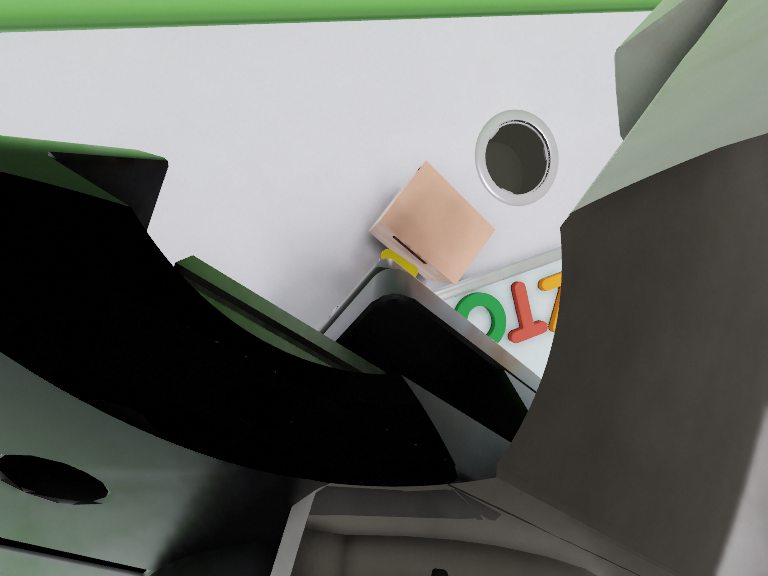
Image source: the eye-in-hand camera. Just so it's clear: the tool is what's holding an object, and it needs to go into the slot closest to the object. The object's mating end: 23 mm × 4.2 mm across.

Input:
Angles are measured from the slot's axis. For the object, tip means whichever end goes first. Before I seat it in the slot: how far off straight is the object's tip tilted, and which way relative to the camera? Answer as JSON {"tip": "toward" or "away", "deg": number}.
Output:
{"tip": "away", "deg": 11}
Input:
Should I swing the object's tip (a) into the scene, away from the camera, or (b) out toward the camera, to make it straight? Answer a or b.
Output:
b
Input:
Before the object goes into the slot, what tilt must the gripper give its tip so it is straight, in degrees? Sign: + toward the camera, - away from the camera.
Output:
+11°
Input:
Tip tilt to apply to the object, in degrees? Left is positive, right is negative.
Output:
-4°
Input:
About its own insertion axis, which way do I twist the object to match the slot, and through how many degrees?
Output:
Clockwise, through 7 degrees.
